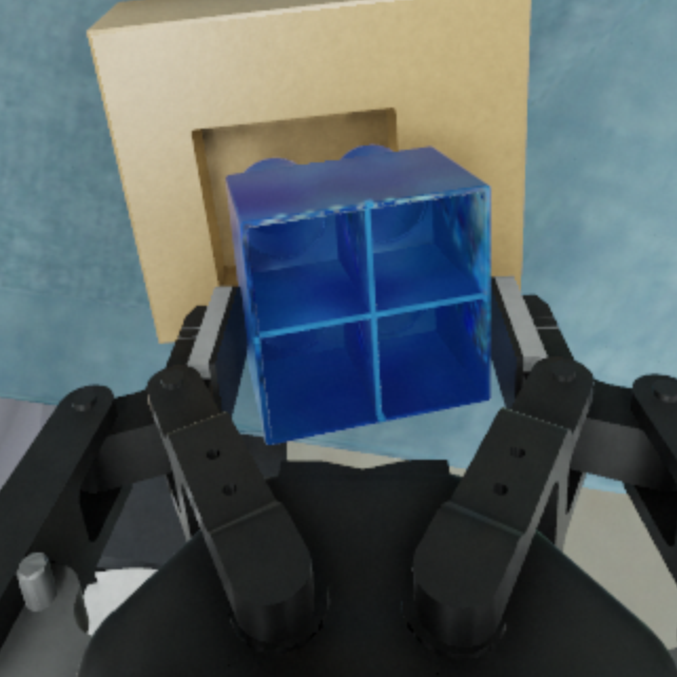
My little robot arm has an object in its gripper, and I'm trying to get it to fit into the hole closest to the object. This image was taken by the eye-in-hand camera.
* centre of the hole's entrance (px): (303, 210)
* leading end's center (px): (323, 232)
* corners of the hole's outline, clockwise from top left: (190, 130), (395, 107), (404, 281), (221, 301)
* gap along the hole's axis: 6.7 mm
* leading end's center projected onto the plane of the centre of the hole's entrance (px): (322, 222)
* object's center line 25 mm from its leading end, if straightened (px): (329, 273)
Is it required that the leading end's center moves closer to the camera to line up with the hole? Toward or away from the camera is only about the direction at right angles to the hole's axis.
yes
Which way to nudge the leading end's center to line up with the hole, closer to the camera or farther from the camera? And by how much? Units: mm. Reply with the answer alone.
5.7 mm closer
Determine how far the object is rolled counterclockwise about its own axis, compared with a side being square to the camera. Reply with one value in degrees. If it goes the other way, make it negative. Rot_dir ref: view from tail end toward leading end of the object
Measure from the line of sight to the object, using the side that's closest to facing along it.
-24.2
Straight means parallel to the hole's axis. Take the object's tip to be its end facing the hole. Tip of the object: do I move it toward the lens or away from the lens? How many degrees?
Toward the lens, 6.2°
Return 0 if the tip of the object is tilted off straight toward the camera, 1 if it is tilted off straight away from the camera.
1
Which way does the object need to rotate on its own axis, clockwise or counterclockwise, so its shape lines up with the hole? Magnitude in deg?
1.9° counterclockwise
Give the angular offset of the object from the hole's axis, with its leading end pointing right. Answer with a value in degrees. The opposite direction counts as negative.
-9.8
